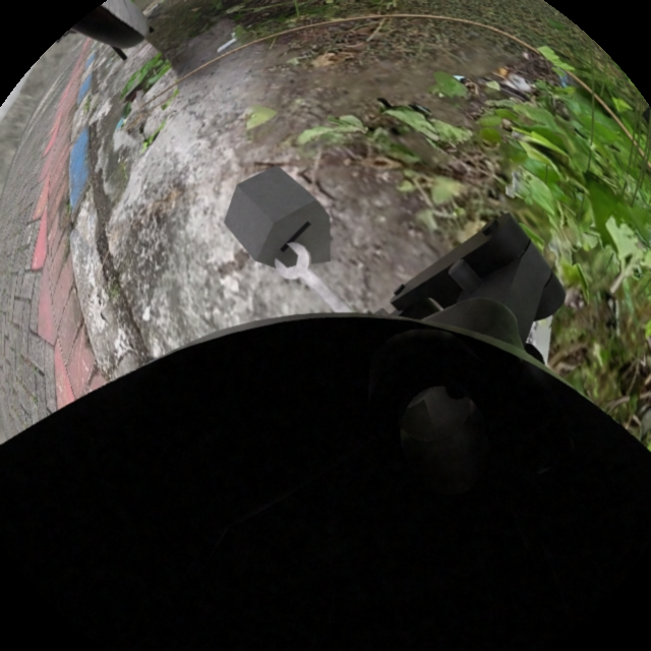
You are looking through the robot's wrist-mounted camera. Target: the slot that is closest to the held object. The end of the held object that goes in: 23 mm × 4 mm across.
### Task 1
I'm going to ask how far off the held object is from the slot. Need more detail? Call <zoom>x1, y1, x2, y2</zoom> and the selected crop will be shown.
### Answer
<zoom>210, 190, 360, 340</zoom>
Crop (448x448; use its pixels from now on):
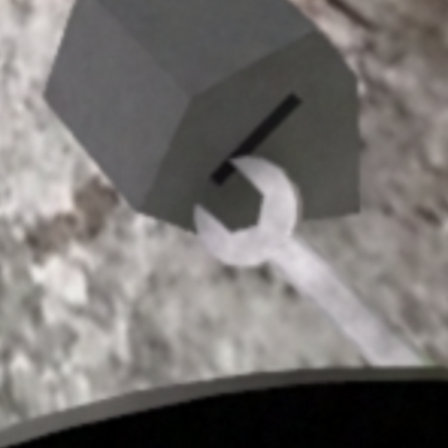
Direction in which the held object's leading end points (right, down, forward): [-0.70, -0.70, 0.12]
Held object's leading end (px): [215, 181]
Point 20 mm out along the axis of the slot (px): [314, 204]
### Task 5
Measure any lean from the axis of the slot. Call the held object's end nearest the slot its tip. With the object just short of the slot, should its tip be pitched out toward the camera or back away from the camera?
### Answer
Back away from the camera
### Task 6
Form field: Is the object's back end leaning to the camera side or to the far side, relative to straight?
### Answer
The back end leans 3° to the far side.
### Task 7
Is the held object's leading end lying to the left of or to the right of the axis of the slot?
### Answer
Left
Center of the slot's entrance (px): [254, 140]
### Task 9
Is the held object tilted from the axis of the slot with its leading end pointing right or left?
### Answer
Left
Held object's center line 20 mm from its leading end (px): [280, 244]
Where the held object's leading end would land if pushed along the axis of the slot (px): [212, 177]
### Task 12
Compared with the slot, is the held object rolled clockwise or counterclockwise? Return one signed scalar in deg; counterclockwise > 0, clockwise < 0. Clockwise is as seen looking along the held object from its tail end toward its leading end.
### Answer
3
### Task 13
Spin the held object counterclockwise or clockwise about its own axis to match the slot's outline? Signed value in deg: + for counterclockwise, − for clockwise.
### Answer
-3
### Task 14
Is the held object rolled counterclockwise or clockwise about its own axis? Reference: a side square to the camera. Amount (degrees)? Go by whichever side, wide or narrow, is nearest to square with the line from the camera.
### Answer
12 deg counterclockwise
